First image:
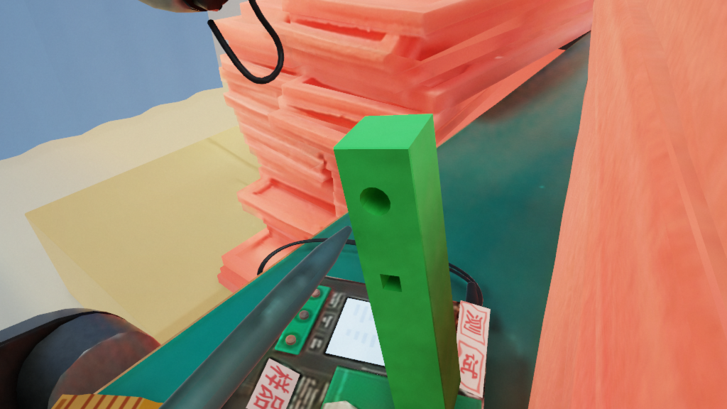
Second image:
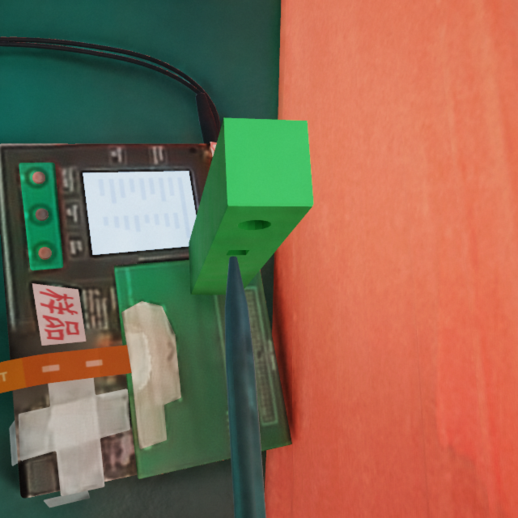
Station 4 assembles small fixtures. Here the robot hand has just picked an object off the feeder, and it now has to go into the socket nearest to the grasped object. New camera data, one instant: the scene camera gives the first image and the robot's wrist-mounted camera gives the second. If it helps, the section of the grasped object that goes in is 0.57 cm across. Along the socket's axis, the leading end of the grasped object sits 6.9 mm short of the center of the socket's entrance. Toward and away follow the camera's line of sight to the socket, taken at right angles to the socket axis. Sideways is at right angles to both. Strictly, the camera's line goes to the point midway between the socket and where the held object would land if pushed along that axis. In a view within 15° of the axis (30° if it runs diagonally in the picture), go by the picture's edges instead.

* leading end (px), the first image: [349, 228]
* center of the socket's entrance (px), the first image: [374, 201]
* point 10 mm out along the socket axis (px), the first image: [359, 224]
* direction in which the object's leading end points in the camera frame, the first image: [0.40, -0.44, 0.81]
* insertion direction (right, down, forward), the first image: [0.38, -0.53, 0.76]
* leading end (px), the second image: [233, 256]
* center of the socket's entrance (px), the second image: [254, 225]
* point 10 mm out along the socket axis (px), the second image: [256, 265]
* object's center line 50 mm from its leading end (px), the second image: [247, 474]
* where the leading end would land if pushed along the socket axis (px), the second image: [231, 229]
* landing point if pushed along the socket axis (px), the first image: [359, 213]

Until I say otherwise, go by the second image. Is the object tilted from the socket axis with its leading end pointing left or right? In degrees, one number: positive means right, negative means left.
-1.2

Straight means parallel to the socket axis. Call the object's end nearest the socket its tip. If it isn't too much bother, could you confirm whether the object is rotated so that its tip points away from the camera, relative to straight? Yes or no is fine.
Yes

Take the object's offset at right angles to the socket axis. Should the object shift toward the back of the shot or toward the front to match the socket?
Toward the front

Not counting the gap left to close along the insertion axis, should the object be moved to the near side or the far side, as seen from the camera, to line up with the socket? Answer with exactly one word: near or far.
near

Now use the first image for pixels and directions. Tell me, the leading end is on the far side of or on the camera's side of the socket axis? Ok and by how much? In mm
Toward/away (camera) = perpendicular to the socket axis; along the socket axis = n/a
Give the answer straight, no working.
far side, 6.0 mm

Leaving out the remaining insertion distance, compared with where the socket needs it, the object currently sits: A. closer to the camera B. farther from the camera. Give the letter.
B
